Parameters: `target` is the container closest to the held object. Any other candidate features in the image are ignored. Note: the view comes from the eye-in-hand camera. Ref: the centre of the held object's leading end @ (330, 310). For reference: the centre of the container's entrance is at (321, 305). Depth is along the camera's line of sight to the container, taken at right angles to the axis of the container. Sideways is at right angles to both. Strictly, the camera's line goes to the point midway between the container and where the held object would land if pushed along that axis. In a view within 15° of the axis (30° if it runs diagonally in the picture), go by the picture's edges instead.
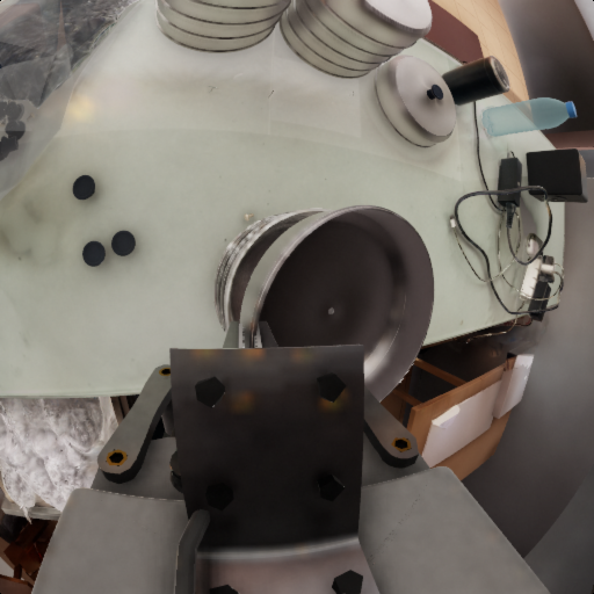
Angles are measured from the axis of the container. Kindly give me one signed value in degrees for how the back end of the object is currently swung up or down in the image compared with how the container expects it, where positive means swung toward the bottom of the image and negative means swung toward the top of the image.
+2°

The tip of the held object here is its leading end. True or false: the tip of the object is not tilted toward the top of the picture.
False

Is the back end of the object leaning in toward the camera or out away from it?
away

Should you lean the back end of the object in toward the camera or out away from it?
toward

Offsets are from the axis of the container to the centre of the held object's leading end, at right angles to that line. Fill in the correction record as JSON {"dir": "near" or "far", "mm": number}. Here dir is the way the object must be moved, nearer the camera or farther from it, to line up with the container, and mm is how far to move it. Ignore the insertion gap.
{"dir": "far", "mm": 2.0}
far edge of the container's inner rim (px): (382, 332)
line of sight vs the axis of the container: 31°
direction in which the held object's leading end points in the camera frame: [-0.49, -0.26, 0.84]
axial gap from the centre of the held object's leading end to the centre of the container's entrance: 18.4 mm
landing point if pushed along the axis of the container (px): (318, 305)
